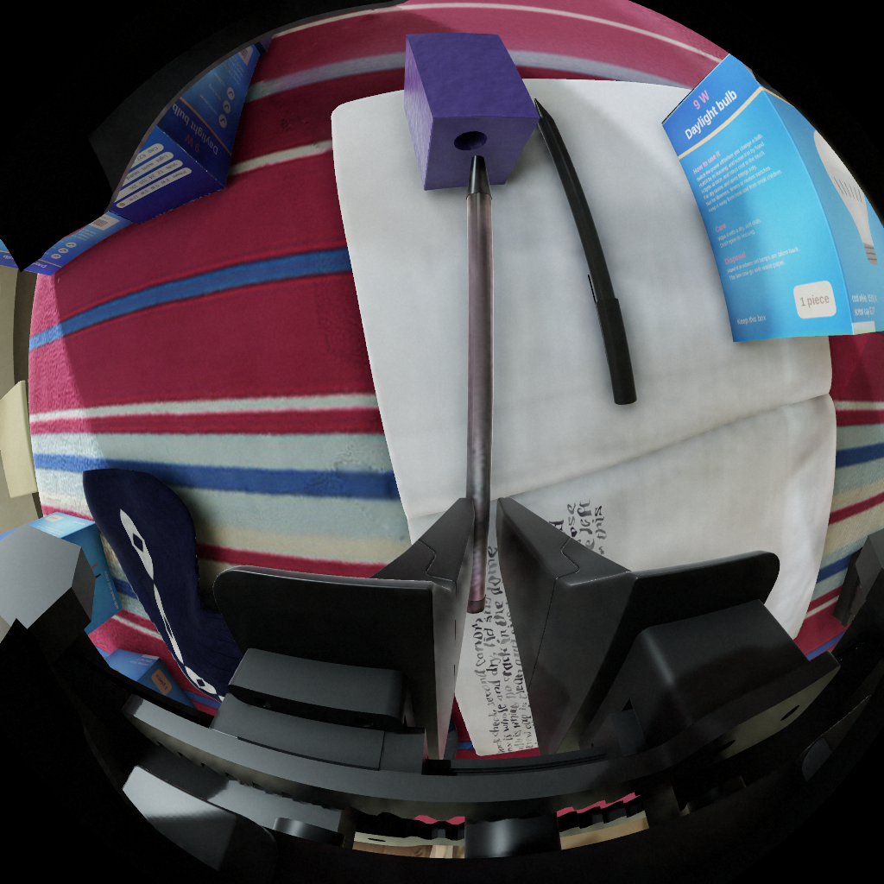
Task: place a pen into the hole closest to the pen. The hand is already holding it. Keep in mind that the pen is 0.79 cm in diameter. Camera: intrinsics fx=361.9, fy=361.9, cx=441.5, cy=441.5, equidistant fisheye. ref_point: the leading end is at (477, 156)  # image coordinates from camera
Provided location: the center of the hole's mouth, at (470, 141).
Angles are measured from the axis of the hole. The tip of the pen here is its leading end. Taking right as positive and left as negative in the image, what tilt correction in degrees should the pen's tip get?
-11°
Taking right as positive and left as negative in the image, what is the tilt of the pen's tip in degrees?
11°
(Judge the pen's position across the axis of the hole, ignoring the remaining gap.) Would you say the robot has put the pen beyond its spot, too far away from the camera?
Yes
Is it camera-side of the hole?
No.
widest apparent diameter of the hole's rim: 34 px
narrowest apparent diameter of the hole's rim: 18 px
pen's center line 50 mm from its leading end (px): (480, 297)
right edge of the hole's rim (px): (487, 137)
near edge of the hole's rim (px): (467, 131)
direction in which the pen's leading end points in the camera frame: [0.01, -0.99, -0.16]
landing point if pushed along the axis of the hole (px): (475, 149)
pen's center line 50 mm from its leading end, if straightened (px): (514, 295)
